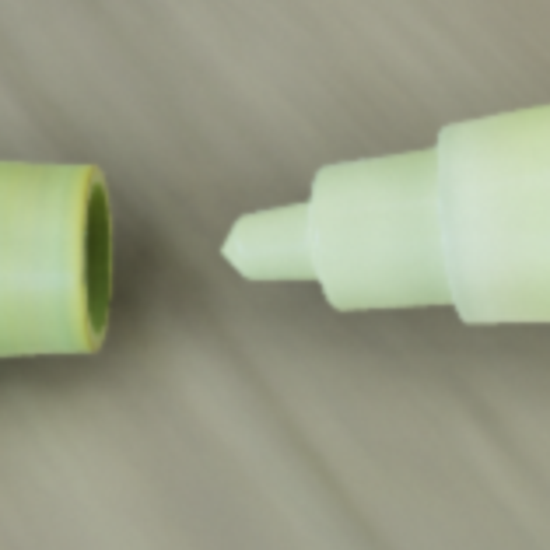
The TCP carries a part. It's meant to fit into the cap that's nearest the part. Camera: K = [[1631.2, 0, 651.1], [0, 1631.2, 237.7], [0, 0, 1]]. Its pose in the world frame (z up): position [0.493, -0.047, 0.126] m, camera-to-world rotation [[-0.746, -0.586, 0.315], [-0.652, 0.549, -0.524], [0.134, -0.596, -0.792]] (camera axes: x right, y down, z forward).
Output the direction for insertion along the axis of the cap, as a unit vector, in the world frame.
[0.68, 0.73, 0.00]
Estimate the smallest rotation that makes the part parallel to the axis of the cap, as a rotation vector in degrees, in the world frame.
[10, -9, 2]
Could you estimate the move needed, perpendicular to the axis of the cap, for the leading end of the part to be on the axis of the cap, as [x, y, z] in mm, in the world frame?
[2.7, -2.5, -6.1]
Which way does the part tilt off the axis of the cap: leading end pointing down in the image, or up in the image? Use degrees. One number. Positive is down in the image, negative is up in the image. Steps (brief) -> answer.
Leading end at (220, 250)
20 mm back along its center line: (465, 223)
If it were straight, that would be at (469, 249)
The difference has a component of 26.0 px up in the image
At about 12.25 px/mm, that's 26.0 / 12.25 = 2.1 mm
Its tail end leans asin(2.1 / 20) = 6° that way, so its leading end points down in the image
Answer: 6
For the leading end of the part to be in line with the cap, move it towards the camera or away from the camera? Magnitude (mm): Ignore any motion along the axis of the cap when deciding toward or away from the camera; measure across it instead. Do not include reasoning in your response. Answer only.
Away, 7.2 mm
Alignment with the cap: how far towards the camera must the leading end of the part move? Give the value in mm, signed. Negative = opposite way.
-7.2
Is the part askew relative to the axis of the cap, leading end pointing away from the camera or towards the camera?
Away
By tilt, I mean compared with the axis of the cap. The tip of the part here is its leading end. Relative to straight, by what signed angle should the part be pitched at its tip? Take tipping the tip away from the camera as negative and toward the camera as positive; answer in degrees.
+12°
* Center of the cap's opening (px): (97, 258)
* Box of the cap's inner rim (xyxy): [84, 182, 109, 334]
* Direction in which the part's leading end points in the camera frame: [-0.99, 0.11, 0.03]
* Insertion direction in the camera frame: [-0.99, 0.00, -0.17]
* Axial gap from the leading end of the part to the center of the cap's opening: 10.7 mm
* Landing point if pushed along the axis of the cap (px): (82, 251)
